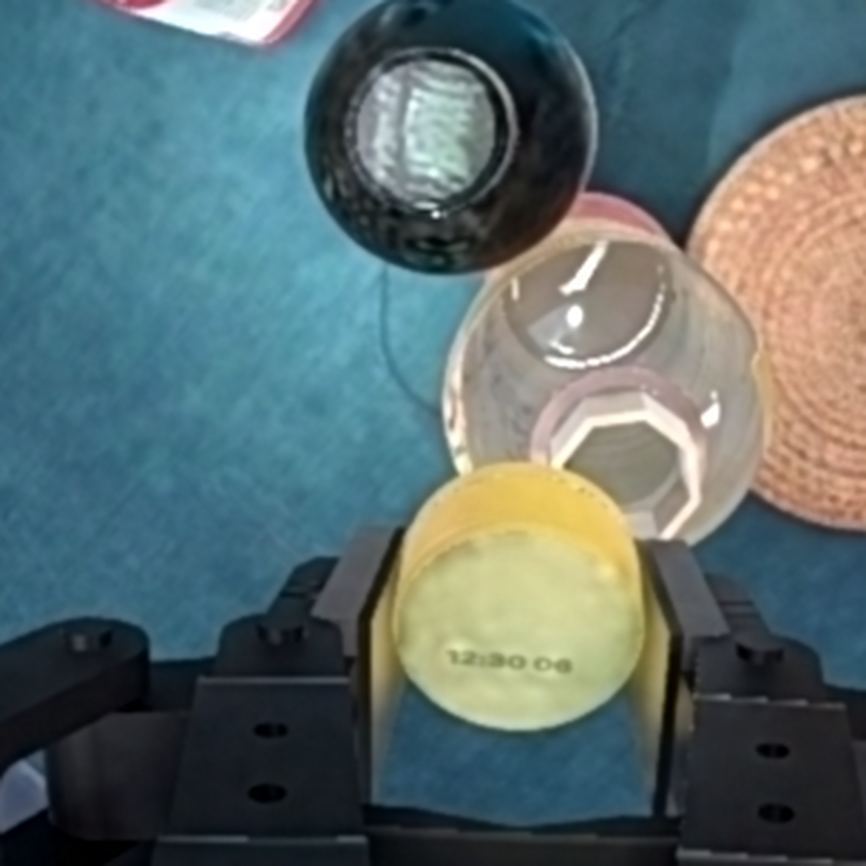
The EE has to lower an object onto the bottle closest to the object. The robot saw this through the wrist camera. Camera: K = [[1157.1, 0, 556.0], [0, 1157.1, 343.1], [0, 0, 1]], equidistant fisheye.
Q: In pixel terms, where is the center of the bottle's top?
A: (626, 483)
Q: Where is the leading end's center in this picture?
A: (520, 562)
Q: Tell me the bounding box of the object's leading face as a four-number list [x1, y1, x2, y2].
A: [406, 460, 635, 655]
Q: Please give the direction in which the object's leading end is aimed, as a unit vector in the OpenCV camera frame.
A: [-0.01, -0.36, 0.93]
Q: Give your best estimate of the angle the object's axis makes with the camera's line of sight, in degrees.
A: 32
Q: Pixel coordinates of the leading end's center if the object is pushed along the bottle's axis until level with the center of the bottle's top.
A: (524, 479)
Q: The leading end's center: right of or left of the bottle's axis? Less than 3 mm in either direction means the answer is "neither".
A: left
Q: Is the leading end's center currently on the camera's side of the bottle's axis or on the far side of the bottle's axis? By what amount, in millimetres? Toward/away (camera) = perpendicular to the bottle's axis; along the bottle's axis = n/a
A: 2.3 mm to the camera's side
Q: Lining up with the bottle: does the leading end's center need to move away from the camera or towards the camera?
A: away
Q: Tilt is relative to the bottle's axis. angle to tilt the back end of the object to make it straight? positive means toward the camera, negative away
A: +10°
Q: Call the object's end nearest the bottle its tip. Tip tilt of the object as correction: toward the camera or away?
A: As correction, the tip should be tilted 10° away from the camera.
